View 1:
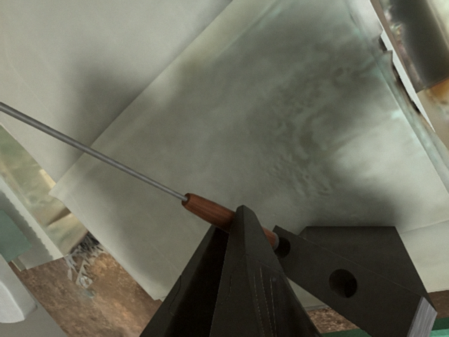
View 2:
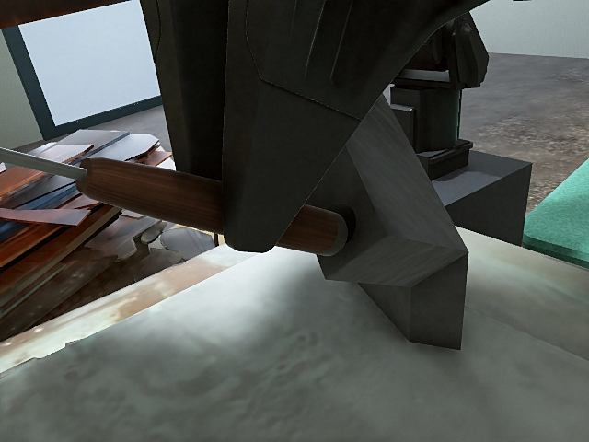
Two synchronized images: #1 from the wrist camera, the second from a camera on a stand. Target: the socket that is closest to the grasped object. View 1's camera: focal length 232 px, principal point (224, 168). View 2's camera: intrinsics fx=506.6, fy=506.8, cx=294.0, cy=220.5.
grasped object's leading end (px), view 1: (272, 242)
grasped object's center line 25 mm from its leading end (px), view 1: (247, 230)
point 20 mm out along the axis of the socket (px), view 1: (262, 236)
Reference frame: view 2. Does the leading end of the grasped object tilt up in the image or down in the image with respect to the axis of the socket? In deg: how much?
down, 2 deg
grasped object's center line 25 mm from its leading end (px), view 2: (268, 219)
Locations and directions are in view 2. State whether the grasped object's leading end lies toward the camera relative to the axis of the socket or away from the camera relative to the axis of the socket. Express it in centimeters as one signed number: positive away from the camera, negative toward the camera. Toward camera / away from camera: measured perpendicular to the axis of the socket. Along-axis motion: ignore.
-0.28
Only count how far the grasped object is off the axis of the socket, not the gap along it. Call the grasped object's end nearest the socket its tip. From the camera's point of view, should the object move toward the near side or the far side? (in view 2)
Toward the far side.
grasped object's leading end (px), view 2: (333, 235)
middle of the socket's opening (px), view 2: (338, 224)
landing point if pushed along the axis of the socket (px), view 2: (343, 236)
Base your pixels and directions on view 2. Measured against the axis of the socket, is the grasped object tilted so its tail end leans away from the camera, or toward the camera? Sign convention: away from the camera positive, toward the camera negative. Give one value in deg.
-2
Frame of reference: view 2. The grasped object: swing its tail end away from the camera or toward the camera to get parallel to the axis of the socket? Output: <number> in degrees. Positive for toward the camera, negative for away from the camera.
-2
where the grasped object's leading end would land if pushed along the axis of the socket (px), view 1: (275, 244)
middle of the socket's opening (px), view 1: (280, 247)
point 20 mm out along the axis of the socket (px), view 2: (287, 214)
